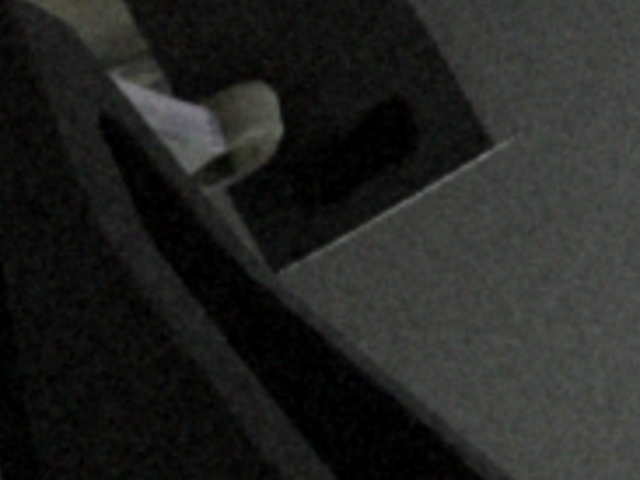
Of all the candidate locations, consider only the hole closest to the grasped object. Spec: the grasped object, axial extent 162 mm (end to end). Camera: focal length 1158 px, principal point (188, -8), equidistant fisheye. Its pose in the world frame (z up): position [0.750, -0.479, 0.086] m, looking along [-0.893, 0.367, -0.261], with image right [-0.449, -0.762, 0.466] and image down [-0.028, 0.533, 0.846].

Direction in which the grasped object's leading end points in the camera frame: [0.40, 0.27, 0.88]
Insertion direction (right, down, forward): [0.45, 0.03, 0.89]
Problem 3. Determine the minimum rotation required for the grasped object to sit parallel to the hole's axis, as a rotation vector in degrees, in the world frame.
[0, -11, 9]
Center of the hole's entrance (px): (350, 154)
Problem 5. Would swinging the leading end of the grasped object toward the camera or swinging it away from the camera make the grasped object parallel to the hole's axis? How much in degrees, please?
6° toward
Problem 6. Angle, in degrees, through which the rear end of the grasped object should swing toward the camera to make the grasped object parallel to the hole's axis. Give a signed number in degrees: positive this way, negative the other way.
-6
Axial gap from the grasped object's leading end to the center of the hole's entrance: 6.6 mm
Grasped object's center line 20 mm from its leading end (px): (190, 136)
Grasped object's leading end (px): (239, 155)
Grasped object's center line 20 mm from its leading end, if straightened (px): (183, 169)
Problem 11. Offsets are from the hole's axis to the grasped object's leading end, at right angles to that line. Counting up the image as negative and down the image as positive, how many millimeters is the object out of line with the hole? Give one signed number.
-4.6 mm
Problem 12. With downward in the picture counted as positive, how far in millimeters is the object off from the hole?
-4.6 mm
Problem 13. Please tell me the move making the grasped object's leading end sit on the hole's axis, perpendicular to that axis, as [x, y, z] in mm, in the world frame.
[0.0, -14.4, 8.6]
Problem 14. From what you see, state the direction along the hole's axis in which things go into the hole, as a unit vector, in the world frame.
[-1.00, 0.00, 0.00]
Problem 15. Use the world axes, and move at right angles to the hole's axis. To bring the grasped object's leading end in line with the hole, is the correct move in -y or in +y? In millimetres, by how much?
14.4 mm -y
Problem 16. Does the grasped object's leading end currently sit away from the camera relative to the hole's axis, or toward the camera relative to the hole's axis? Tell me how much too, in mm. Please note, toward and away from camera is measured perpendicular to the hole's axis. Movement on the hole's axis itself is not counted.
16.1 mm away
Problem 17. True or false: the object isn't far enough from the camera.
False
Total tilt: 14°
